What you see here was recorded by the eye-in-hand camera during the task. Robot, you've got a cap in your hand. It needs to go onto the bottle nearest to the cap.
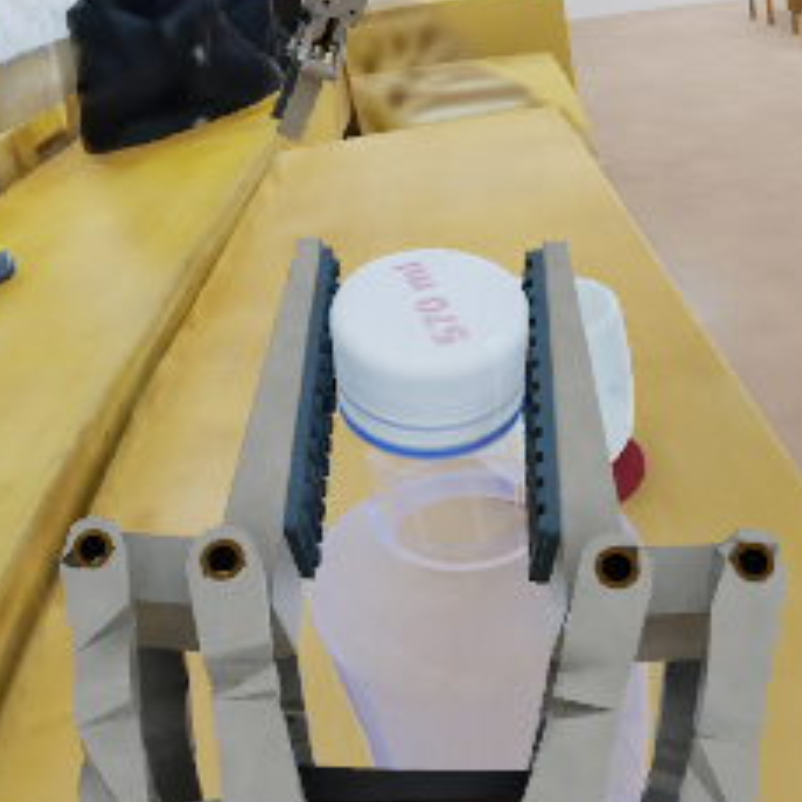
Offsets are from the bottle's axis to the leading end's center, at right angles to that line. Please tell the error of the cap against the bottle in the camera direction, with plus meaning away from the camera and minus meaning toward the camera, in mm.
+3.6 mm

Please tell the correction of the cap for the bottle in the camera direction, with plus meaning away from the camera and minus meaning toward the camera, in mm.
-3.6 mm

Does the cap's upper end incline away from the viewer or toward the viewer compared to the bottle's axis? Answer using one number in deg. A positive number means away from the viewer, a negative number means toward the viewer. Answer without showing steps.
-14

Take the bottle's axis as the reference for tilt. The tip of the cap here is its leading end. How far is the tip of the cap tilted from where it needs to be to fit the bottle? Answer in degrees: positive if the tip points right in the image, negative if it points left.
-8°

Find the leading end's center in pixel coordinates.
(431, 392)

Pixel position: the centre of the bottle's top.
(438, 430)

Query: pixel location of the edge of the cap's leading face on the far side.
(421, 333)

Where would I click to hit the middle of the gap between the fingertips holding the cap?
(432, 284)

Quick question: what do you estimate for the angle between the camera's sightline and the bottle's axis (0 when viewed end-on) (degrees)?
58°

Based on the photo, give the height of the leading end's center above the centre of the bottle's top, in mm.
5.9 mm

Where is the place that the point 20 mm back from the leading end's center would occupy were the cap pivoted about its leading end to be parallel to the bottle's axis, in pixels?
(410, 292)

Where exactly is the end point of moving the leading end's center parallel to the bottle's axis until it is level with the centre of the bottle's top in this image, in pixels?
(437, 420)
